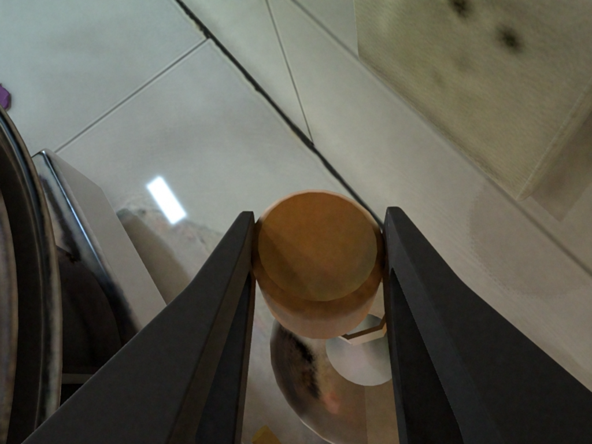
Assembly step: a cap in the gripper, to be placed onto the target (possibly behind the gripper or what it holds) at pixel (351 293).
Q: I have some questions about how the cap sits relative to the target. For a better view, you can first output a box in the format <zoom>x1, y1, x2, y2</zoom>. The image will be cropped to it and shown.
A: <zoom>210, 120, 460, 370</zoom>
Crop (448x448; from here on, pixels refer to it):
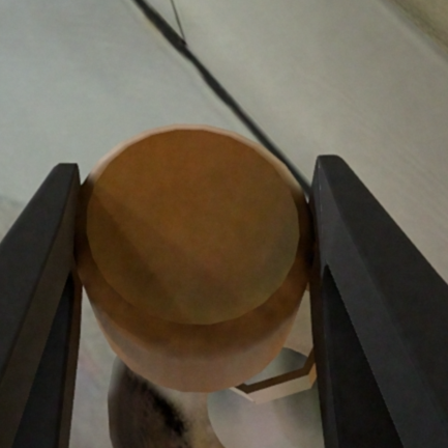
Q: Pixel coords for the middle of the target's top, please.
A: [252, 310]
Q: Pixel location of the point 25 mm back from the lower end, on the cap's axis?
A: [202, 232]
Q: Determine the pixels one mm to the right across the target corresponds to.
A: 5.7
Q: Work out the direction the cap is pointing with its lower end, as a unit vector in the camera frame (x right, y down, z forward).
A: [0.00, 0.44, 0.90]
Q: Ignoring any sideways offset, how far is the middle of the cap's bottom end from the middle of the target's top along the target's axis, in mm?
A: Hard to tell from nearly end-on: roughly 8 to 24 mm. A side view would settle it.
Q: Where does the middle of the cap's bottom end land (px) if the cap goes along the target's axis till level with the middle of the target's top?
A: [203, 303]
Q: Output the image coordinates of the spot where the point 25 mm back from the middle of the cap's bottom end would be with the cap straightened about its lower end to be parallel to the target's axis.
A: [166, 254]
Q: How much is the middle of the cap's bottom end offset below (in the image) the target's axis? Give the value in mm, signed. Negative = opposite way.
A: -2
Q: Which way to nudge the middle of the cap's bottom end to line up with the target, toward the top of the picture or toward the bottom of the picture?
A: Down
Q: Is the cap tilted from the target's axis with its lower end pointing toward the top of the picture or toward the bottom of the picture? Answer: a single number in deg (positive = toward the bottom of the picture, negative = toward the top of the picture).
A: 7.0
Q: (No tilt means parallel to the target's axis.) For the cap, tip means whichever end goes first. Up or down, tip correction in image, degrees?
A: Up 7.0°
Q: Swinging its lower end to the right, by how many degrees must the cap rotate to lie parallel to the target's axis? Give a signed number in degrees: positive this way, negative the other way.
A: 11.3
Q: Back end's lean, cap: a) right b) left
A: a
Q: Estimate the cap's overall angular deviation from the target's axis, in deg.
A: 13.4 deg
